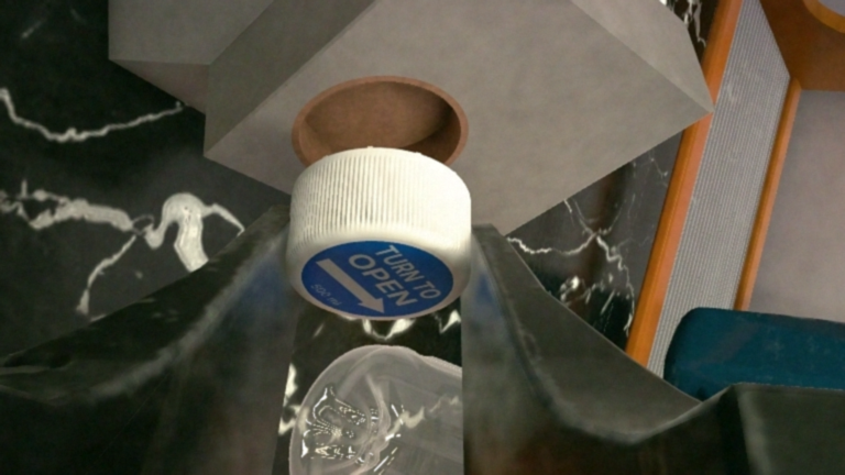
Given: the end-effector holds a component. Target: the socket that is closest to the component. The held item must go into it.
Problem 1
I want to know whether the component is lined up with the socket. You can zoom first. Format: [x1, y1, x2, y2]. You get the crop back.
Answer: [190, 0, 570, 380]
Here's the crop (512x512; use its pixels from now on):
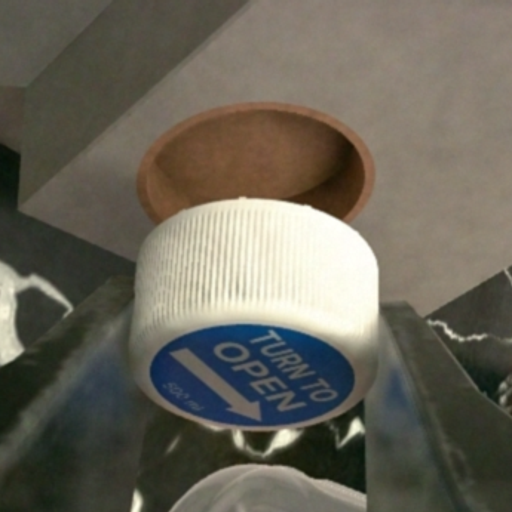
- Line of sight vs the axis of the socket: 50°
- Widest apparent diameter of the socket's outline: 218 px
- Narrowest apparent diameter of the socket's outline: 140 px
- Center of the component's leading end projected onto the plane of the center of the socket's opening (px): (248, 141)
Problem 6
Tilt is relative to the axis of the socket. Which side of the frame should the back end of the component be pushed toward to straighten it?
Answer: Right
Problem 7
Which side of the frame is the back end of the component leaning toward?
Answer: Left
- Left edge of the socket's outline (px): (147, 192)
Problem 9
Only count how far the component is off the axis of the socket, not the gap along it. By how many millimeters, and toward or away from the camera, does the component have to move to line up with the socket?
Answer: 9.4 mm away from the camera.
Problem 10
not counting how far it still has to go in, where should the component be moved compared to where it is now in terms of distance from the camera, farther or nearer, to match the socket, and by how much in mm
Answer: farther, 9.4 mm
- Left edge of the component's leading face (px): (138, 270)
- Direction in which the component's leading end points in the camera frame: [0.02, -0.84, 0.54]
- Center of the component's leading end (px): (257, 271)
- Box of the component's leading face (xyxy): [137, 196, 377, 334]
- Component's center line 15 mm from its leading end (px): (252, 373)
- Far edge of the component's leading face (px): (262, 335)
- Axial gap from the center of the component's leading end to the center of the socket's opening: 21.9 mm
